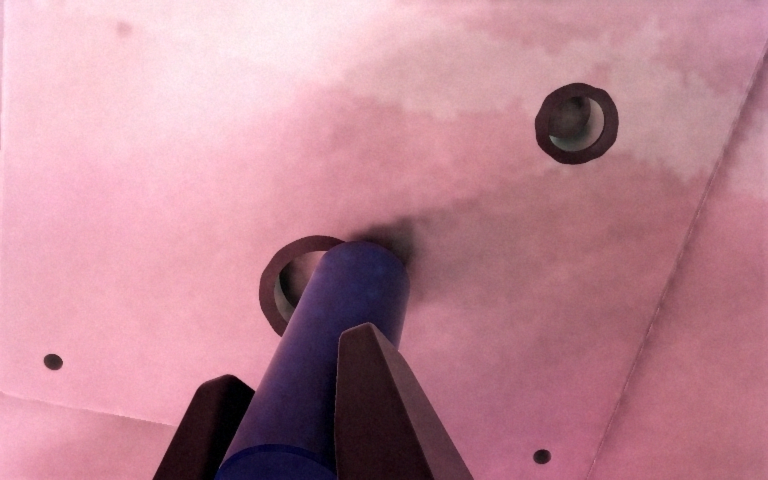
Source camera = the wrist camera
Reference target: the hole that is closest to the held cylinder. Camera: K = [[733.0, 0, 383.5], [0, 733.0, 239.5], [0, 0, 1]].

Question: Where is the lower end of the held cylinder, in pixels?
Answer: (362, 284)
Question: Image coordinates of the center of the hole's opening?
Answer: (323, 297)
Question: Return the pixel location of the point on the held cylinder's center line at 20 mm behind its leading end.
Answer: (338, 350)
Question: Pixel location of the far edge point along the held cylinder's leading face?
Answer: (356, 325)
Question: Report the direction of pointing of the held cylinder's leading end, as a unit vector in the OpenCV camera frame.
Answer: [0.14, -0.41, 0.90]
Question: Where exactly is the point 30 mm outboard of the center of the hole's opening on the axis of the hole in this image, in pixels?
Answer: (304, 401)
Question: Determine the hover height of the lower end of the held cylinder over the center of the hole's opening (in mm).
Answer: 3
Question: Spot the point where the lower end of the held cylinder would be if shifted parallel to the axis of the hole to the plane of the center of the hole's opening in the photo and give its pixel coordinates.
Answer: (362, 276)
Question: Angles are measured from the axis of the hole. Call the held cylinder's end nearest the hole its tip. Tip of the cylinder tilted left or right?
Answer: Right
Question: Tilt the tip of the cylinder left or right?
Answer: Left
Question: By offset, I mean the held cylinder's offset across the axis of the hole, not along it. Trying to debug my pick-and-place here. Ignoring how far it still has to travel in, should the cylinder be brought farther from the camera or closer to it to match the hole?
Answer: Farther
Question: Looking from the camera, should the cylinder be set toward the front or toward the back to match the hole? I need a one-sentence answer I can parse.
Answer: It should be set toward the back.
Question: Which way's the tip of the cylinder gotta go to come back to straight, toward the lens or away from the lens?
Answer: Away
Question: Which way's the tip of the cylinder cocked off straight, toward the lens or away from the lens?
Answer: Toward
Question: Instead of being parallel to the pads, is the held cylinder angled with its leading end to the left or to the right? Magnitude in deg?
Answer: 1° right
